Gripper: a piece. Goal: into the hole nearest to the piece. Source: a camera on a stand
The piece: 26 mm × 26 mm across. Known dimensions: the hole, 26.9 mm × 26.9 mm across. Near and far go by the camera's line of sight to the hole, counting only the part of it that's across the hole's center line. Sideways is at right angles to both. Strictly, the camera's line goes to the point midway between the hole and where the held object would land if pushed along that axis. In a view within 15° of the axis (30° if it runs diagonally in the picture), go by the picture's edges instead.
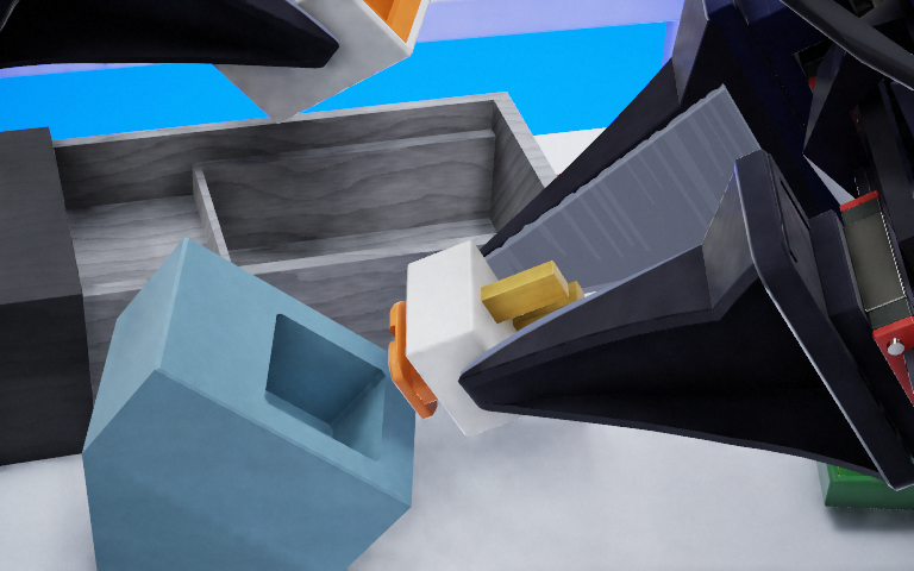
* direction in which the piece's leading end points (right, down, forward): [-0.89, 0.34, 0.30]
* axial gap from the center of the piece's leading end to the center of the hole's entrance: 15 mm
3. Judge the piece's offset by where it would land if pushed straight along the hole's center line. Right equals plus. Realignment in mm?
-8 mm
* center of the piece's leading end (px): [406, 361]
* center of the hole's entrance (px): [327, 386]
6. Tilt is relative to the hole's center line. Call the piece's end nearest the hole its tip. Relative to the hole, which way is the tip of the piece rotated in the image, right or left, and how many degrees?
Left, 24 degrees
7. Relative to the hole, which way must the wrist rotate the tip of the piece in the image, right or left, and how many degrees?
Right, 24 degrees
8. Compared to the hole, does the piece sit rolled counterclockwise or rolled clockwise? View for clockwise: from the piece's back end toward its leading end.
counterclockwise
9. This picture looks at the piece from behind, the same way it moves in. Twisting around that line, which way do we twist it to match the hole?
Clockwise.
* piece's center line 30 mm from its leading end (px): [546, 309]
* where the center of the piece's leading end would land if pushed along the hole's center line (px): [362, 407]
